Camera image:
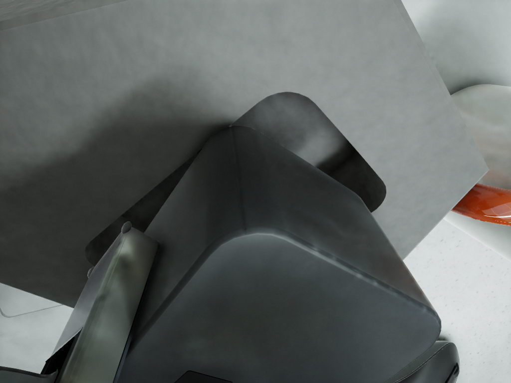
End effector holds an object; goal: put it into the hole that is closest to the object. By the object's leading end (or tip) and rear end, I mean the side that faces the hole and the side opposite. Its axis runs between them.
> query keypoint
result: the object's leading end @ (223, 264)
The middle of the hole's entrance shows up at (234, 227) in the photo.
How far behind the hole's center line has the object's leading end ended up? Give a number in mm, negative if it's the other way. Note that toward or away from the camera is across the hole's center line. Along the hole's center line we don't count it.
5.7
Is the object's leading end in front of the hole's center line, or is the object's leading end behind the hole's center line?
behind
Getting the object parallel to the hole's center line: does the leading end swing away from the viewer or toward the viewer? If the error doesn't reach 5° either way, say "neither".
toward
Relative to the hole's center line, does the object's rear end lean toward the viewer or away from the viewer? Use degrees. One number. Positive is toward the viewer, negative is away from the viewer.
12.2
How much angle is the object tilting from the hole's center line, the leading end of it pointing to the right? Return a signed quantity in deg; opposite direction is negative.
0.5
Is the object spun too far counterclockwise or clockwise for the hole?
Counterclockwise
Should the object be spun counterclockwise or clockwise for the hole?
Clockwise
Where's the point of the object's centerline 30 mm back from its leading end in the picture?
(229, 360)
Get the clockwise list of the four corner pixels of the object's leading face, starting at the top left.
(228, 109), (376, 205), (220, 364), (83, 319)
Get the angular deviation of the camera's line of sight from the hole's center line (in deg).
48.4°
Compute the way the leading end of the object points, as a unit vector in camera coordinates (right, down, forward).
[-0.11, -0.51, 0.85]
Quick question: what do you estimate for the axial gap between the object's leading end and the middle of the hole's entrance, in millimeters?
8.5 mm
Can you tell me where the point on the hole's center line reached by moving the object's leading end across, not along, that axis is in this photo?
(236, 250)
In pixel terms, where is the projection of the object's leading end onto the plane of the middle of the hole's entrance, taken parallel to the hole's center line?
(221, 241)
